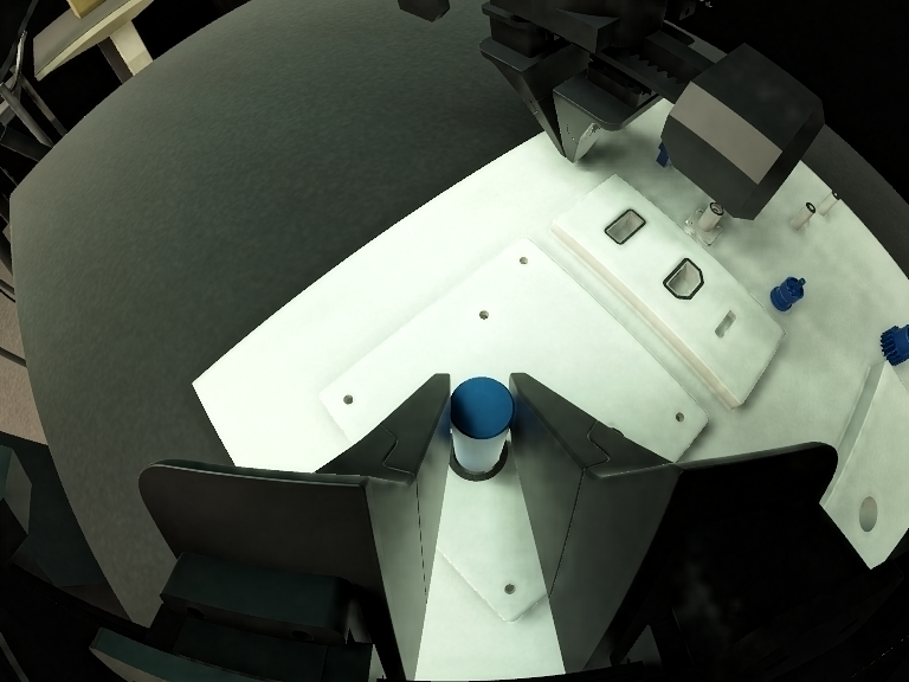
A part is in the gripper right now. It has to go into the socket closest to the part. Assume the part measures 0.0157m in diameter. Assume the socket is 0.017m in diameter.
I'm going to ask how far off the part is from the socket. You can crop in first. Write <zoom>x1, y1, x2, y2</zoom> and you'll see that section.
<zoom>390, 380, 520, 510</zoom>
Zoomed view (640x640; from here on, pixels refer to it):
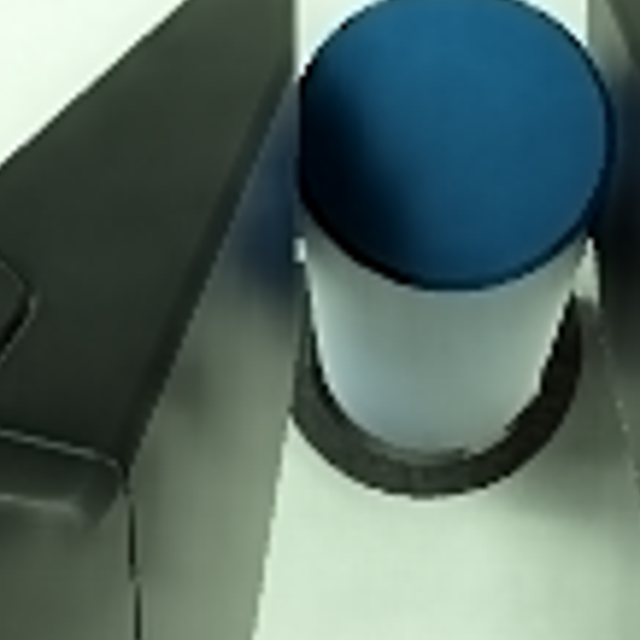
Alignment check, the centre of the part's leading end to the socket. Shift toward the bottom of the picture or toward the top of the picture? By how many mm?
0 mm
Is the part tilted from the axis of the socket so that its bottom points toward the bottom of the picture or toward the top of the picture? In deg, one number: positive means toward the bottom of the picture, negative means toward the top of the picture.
5
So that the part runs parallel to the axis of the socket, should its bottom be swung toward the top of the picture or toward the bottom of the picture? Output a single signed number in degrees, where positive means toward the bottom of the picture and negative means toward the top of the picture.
-5
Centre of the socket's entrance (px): (427, 346)
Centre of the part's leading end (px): (432, 342)
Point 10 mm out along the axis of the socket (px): (430, 329)
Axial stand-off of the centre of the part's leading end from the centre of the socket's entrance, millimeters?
Can't tell exactly when looking along the axis: roughly 0 to 11 mm. A look from the side would settle it.
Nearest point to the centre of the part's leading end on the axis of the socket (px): (428, 340)
